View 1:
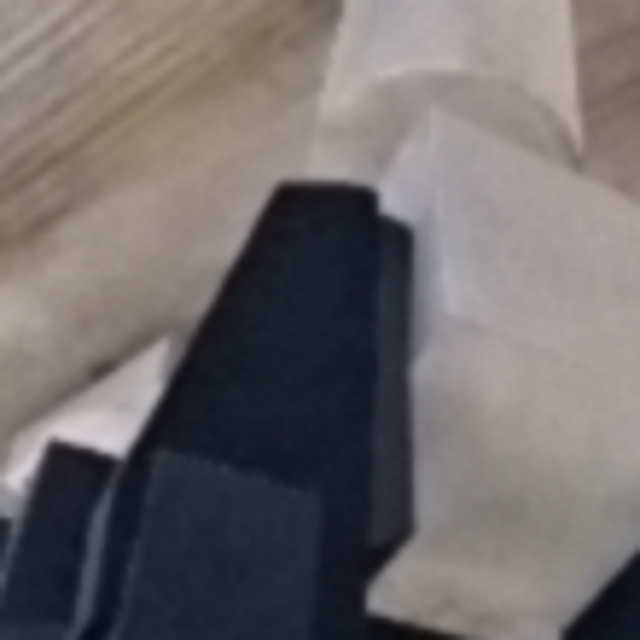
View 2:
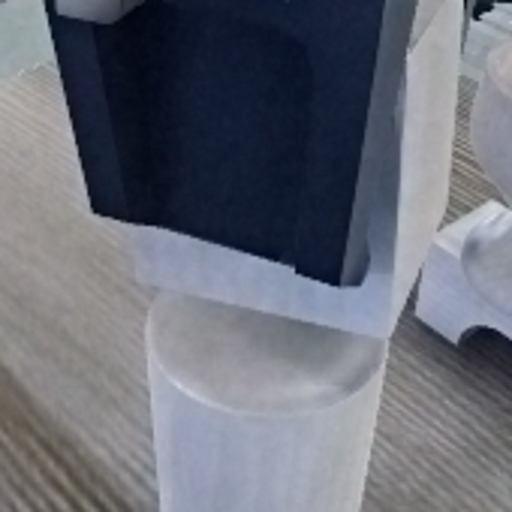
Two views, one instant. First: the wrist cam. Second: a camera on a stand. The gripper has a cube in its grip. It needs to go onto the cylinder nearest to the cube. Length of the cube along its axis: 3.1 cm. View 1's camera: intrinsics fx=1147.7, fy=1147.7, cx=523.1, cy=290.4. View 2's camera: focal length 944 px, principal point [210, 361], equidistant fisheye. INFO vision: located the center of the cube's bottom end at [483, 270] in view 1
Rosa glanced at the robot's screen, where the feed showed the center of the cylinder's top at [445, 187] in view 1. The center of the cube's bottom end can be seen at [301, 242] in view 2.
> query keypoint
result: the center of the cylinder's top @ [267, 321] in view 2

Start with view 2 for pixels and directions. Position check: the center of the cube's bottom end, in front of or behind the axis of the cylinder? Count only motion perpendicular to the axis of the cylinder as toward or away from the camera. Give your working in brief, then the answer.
View 2: leading end at [301, 242], cylinder at [267, 321]
View 1: leading end at [483, 270], cylinder at [445, 187]
Let g be the gap along the axis, d the offset away from view 2's camera, and s the offset to the right in view 2
s ≈ 3.6 mm
In view 2 it looks 9.6 mm out along the axis: 0.73 g + 0.69 d - 0.01 s = 9.6
In view 1 it looks 4.5 mm across the axis (right is positive): 0.99 d - 0.11 s = 4.5
Solving: g = 8.5 mm, d = 4.9 mm
So: behind

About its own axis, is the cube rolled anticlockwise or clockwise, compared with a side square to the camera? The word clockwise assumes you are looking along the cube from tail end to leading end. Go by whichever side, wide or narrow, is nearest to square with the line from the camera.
clockwise

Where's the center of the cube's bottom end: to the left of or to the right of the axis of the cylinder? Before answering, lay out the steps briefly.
Leading end at [301, 242], cylinder at [267, 321]
Gap along the axis ≈ 8.5 mm
Pushed straight on, it lands at [298, 296]
Its miss has a component of 29.1 px to the right
Scale that way ≈ 8.16 px/mm
Offset = 29.1 / 8.16 = 3.6 mm
So: right

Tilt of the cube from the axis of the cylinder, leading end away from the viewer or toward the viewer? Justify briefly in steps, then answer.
If it were straight, the cube would be seen about 52° from end-on
It's seen about 57° from end-on
Its tail end leans 57 - 52 = 5° away from the viewer, so its leading end points toward the viewer
So: toward

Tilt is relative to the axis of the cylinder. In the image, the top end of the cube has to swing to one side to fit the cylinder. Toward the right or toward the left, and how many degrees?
Toward the right, 3°
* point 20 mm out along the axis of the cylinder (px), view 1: [436, 308]
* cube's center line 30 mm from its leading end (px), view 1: [511, 485]
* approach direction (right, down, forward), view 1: [-0.01, -0.64, 0.77]
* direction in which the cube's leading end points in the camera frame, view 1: [-0.11, -0.62, 0.78]
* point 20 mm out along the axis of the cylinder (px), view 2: [272, 185]
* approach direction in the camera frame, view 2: [0.01, 0.70, 0.72]
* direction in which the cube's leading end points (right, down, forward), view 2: [0.05, 0.76, 0.65]
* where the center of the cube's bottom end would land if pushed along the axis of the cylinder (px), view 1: [484, 221]

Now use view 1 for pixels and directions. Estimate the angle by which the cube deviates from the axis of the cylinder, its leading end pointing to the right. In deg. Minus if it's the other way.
-5

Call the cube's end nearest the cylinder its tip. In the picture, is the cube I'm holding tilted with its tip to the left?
Yes
